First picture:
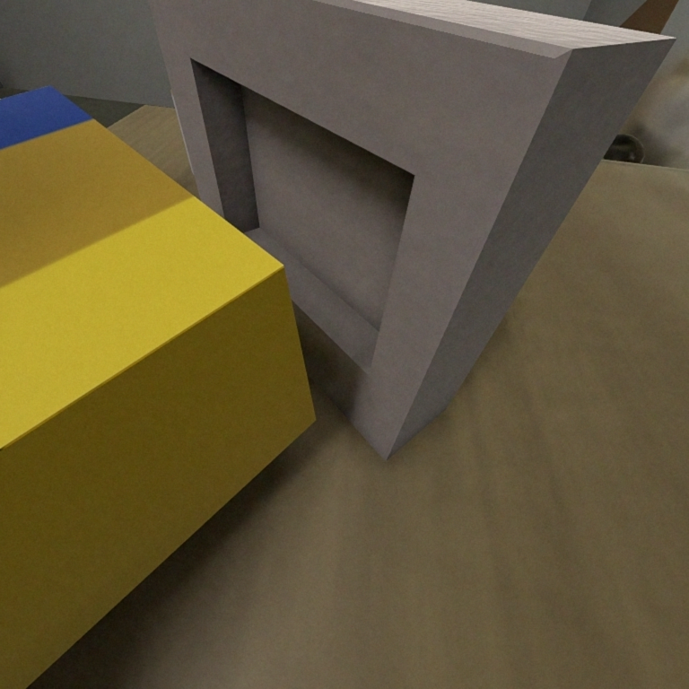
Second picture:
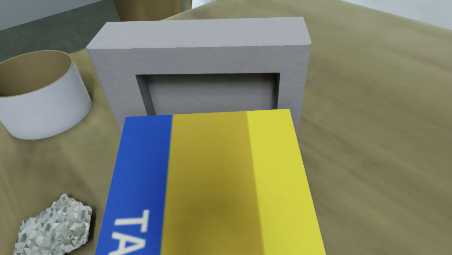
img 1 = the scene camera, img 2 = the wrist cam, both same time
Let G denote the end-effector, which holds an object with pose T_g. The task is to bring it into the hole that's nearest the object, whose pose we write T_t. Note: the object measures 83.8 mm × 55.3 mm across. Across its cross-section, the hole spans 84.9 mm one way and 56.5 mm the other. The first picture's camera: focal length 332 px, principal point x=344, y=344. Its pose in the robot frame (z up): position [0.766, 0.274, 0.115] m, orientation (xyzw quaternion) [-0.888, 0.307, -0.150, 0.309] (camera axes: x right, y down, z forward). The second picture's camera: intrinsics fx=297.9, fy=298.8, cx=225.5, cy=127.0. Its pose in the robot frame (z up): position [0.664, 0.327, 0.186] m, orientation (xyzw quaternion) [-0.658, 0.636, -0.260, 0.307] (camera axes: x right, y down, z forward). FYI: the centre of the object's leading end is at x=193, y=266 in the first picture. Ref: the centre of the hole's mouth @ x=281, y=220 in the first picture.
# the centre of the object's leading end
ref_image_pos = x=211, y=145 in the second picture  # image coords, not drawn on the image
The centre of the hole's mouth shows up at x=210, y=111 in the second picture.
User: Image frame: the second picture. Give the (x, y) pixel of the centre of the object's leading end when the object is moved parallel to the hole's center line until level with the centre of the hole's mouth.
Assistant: x=214, y=114
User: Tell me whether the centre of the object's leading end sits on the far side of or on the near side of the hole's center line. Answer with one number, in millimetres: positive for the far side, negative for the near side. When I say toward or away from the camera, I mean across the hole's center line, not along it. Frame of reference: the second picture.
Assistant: 2.2
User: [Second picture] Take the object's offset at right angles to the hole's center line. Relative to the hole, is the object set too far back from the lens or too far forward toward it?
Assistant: Too far back from the lens, 2.2 mm.
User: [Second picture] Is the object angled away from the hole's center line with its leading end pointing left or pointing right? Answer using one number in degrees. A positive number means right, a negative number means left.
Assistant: -7
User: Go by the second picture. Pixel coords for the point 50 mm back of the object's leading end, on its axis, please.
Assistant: x=212, y=230
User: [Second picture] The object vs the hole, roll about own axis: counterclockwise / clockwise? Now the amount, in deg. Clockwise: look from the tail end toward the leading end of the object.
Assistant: clockwise, 2°
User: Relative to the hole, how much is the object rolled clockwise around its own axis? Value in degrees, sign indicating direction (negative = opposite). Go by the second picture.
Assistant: 2
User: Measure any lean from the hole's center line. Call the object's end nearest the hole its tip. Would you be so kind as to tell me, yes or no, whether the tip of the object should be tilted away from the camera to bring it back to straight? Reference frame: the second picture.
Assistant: Yes
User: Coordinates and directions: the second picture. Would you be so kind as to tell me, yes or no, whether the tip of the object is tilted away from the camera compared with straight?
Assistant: No
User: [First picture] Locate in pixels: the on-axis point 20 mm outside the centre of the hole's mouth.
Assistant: x=214, y=242
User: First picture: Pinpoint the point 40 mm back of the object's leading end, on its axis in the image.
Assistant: x=19, y=365
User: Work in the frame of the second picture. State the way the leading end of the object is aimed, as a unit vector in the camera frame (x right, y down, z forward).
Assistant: [-0.05, -0.77, 0.64]
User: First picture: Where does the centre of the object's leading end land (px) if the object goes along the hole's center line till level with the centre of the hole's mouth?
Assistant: x=287, y=232
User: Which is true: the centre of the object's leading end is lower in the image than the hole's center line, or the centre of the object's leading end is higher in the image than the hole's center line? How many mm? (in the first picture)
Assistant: lower, 3.7 mm
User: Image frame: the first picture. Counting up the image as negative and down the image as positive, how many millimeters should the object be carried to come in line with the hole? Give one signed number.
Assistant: -3.7 mm
